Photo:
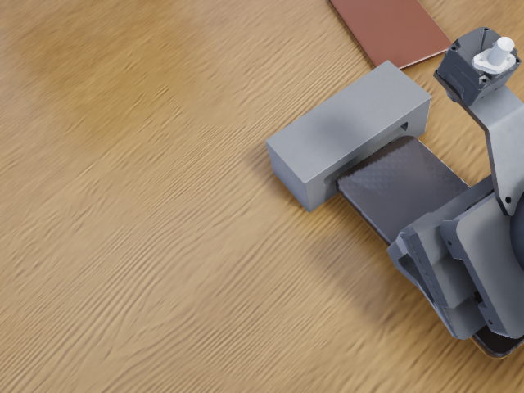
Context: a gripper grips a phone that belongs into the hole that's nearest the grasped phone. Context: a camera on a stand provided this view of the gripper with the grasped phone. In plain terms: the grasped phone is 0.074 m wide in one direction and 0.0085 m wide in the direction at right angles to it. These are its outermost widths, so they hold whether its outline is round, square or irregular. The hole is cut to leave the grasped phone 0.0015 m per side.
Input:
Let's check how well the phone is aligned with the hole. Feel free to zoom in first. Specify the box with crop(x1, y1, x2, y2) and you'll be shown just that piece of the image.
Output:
crop(300, 100, 460, 260)
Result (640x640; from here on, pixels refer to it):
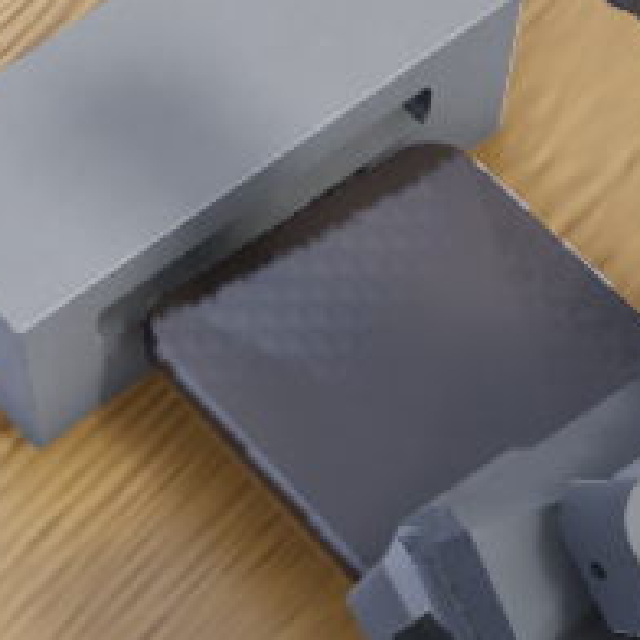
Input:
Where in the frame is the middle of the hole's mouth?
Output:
(266, 214)
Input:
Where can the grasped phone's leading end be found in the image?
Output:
(282, 228)
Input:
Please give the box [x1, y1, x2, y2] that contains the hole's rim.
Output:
[95, 83, 433, 347]
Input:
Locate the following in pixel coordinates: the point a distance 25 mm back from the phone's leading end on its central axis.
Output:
(373, 320)
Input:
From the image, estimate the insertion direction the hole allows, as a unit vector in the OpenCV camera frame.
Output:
[-0.56, -0.67, 0.48]
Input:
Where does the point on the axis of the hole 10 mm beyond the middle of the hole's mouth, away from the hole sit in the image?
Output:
(303, 250)
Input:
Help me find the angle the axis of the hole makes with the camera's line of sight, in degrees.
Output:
65
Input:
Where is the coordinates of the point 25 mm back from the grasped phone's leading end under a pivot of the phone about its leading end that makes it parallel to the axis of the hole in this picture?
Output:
(374, 318)
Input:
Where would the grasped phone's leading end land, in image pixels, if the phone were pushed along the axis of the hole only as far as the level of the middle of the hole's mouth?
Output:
(276, 222)
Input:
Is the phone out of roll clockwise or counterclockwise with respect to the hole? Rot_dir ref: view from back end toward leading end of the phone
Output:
Clockwise
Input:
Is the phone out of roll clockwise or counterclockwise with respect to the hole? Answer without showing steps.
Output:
Clockwise
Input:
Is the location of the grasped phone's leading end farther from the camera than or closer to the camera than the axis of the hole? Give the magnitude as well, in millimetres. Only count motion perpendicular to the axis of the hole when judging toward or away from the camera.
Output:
5 mm farther
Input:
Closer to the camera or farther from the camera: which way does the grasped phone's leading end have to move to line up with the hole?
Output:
Closer
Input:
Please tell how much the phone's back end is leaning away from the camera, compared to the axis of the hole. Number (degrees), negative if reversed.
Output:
1
